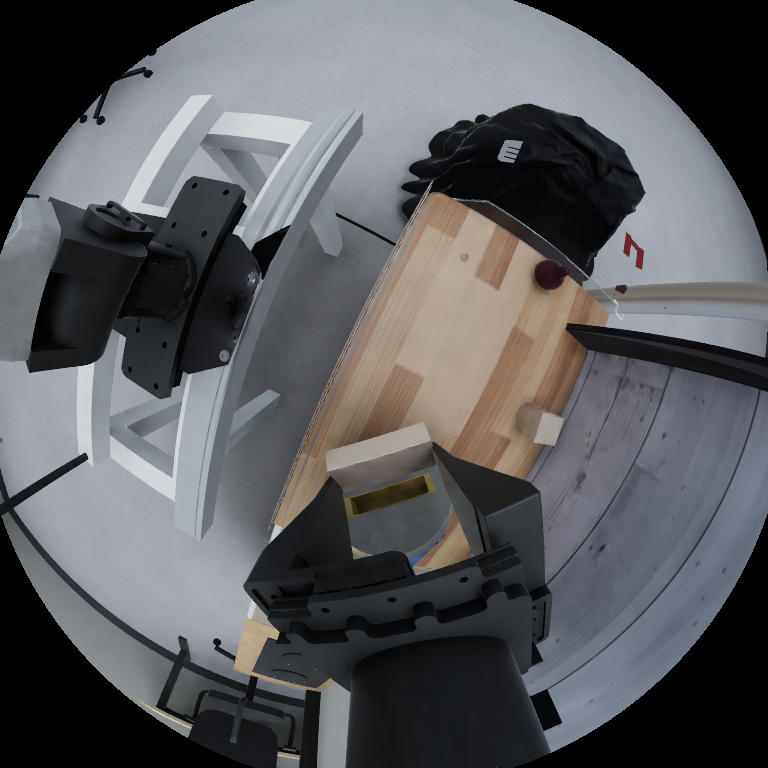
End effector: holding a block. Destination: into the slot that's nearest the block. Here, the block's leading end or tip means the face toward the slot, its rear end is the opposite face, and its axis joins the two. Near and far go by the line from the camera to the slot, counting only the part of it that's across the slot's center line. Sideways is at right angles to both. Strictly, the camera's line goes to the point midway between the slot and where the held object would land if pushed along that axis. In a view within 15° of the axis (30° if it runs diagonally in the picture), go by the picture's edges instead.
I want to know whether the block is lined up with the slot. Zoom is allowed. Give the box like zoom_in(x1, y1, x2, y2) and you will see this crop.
zoom_in(300, 360, 500, 560)
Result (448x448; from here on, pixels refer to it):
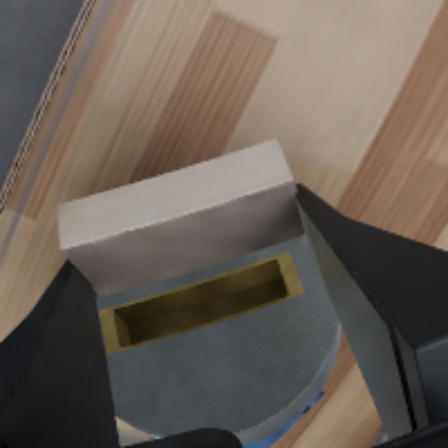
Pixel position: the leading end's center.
[196, 248]
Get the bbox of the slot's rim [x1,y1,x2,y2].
[112, 258, 290, 348]
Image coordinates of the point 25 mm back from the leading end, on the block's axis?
[173, 201]
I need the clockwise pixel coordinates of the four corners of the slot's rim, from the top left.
[112, 310], [277, 258], [290, 295], [119, 348]
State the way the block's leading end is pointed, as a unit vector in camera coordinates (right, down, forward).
[0.23, 0.71, 0.67]
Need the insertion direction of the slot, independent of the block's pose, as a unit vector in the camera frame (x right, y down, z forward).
[0.22, 0.67, 0.71]
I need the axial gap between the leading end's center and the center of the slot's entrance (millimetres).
43.8 mm
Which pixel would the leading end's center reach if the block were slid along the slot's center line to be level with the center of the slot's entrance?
[224, 301]
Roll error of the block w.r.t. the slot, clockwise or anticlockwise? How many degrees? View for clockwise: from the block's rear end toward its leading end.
Clockwise, 1°
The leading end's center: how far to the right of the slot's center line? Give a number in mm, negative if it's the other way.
7.8
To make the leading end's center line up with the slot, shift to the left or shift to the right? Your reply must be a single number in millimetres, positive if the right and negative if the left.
-7.8
